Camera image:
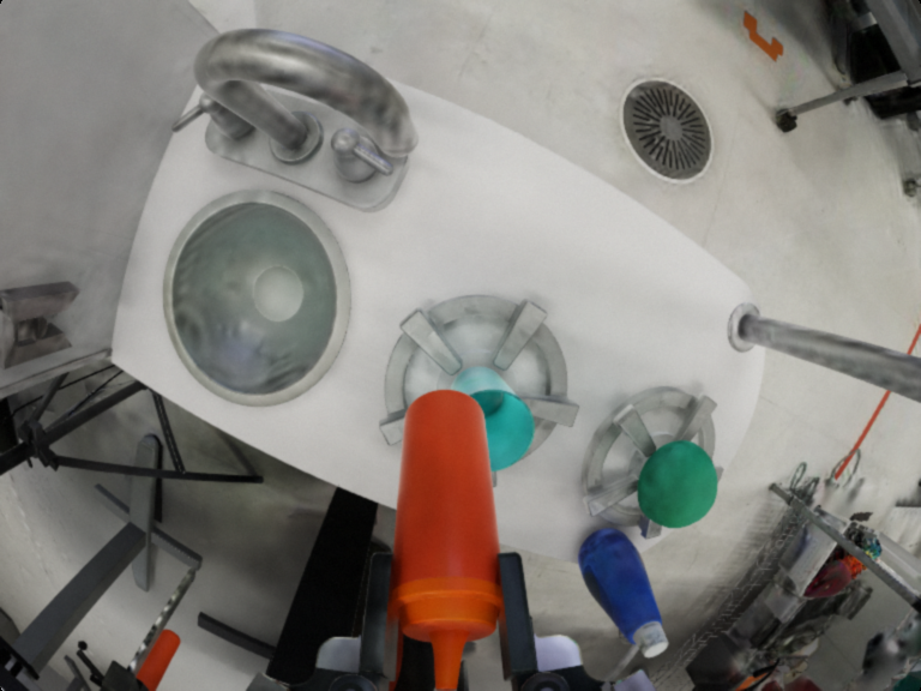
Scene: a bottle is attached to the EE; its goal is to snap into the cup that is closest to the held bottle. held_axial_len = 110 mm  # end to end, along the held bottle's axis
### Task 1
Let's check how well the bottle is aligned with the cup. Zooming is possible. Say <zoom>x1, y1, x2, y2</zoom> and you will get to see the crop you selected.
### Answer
<zoom>180, 171, 700, 691</zoom>
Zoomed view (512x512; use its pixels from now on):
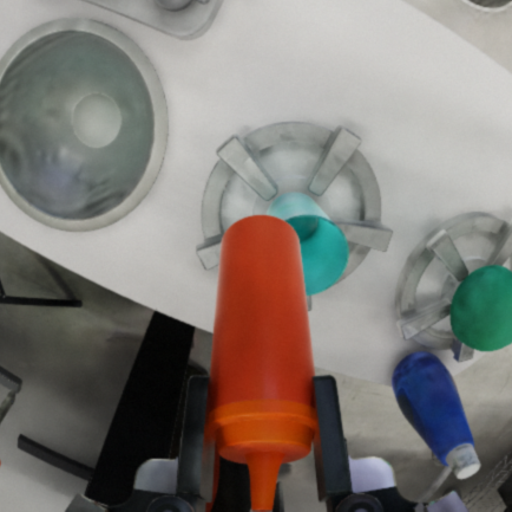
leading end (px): (260, 245)
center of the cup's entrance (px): (305, 257)
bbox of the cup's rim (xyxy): [263, 217, 346, 294]
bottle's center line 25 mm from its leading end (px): (262, 285)
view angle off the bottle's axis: 40°
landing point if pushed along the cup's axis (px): (259, 223)
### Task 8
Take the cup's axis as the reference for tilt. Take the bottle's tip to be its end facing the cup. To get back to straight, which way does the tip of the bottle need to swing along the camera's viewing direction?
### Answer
Away from the camera
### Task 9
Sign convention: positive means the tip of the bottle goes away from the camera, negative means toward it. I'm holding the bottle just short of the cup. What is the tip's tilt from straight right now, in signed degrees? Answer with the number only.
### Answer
-17
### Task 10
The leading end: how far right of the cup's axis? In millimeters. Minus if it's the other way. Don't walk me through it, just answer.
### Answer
-20.4
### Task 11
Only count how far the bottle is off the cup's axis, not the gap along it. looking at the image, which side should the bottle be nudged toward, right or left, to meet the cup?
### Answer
right
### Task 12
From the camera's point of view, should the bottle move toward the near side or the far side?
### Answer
Toward the far side.
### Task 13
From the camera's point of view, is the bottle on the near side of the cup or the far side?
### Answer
The near side.
